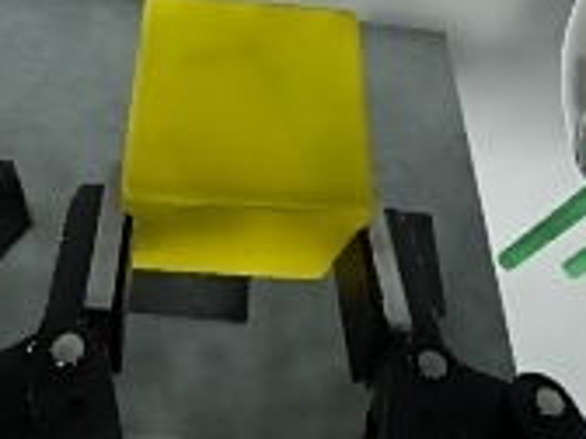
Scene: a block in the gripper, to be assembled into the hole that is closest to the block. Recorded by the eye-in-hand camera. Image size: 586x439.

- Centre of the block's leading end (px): [226, 180]
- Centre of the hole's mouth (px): [175, 237]
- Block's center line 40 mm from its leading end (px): [245, 112]
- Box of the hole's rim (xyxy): [83, 162, 253, 323]
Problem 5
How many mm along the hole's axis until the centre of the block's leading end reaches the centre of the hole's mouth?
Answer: Can't tell exactly from this far: roughly 39 to 64 mm. A closer look would help.
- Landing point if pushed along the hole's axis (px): [209, 261]
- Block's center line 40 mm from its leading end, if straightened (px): [245, 93]
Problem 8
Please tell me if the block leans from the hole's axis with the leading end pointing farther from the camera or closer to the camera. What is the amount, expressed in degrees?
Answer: Farther, 7.1°
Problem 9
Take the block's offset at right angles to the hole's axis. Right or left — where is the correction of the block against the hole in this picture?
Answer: Left
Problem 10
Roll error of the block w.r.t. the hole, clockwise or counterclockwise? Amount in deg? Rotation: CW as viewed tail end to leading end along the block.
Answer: Counterclockwise, 2.1°
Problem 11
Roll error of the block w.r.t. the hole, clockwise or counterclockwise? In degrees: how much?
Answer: Counterclockwise, 2.1°
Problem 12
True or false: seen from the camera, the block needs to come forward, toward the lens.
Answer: False
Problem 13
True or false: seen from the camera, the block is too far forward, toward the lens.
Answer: True
